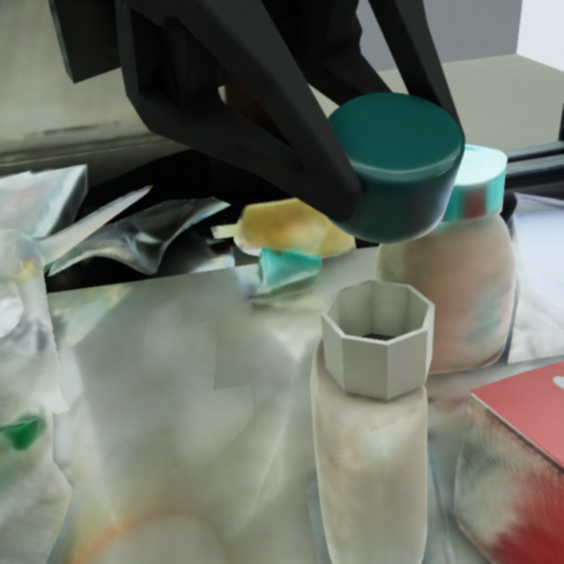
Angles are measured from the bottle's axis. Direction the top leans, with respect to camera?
Toward the camera.

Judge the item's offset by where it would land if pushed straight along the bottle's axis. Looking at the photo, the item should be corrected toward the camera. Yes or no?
Yes

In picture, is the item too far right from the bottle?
Yes

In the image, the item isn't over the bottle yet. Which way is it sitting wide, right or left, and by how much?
Right, 1.3 mm

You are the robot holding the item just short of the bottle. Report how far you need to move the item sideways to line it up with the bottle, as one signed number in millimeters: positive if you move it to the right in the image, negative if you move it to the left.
-1.3 mm

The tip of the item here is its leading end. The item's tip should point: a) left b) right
b

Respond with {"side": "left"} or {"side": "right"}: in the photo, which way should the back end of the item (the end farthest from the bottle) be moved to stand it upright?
{"side": "left"}
